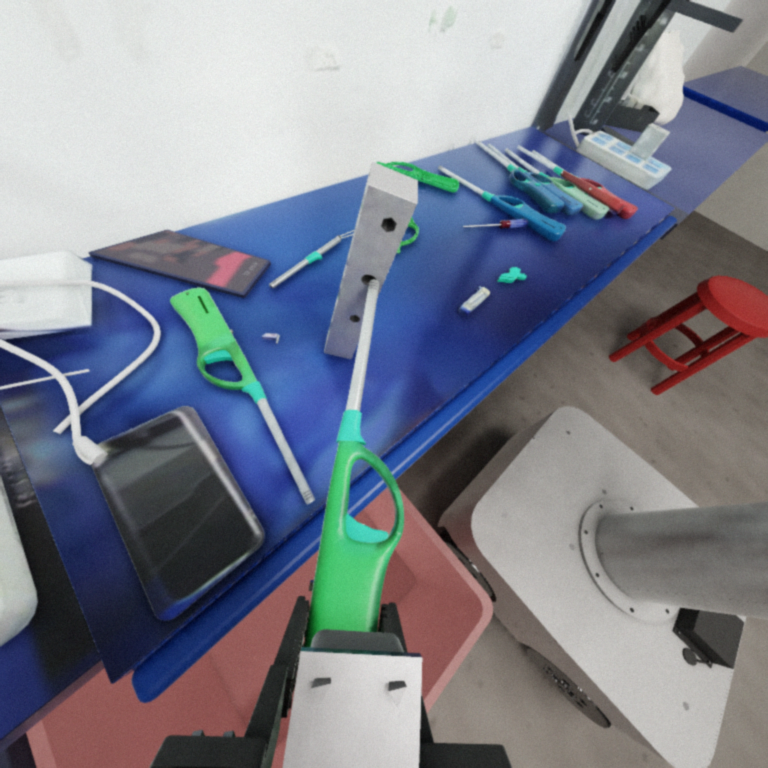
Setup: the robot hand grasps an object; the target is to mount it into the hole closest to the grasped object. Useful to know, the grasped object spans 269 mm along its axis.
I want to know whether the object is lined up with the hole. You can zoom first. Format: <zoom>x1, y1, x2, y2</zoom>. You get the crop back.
<zoom>320, 250, 420, 350</zoom>
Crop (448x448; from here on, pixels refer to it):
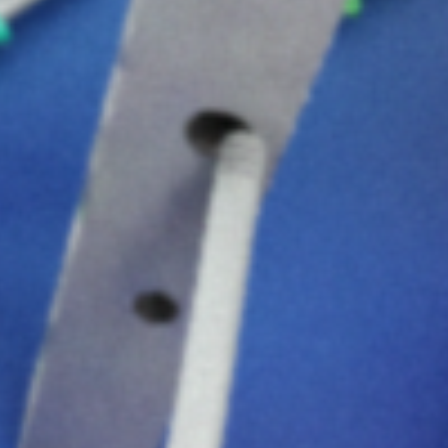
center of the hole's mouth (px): [219, 134]
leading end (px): [245, 142]
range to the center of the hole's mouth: 24.5 cm
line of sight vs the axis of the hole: 41°
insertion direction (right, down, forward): [0.07, -0.87, 0.50]
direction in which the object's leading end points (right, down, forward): [0.09, -0.91, 0.42]
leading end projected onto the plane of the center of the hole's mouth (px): [246, 131]

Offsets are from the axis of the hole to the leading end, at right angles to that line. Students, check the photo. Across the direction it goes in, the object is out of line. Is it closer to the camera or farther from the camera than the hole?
Closer

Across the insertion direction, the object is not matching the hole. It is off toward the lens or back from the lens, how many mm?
Toward the lens, 1.7 mm.

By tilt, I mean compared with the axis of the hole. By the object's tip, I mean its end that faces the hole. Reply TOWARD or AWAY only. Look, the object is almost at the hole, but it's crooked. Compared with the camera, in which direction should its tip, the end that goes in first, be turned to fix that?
AWAY
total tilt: 5°
